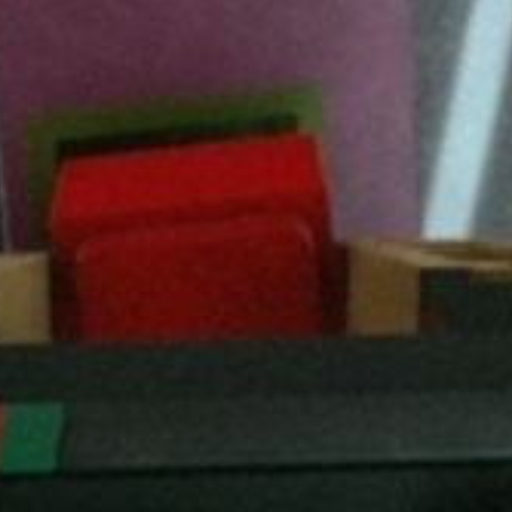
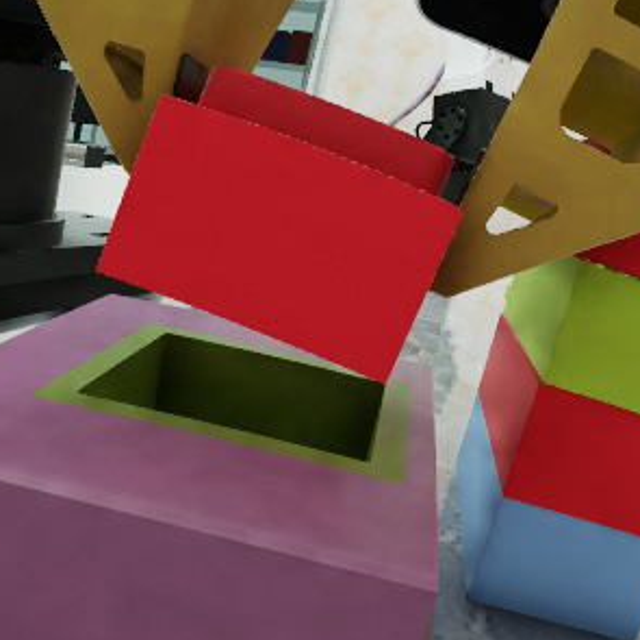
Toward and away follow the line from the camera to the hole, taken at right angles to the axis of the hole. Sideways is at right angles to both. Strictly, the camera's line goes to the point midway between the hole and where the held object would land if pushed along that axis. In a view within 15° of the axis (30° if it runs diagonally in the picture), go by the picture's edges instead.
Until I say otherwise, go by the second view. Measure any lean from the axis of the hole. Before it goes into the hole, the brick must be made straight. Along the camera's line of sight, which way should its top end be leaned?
Toward the camera
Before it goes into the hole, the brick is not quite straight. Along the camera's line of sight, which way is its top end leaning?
Away from the camera
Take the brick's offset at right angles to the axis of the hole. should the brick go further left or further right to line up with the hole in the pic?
further right
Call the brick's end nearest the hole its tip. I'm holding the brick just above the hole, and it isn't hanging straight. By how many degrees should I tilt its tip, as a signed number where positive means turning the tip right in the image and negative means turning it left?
10.2°
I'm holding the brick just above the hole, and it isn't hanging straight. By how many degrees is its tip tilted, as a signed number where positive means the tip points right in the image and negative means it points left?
-10.2°
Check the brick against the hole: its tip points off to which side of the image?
Left
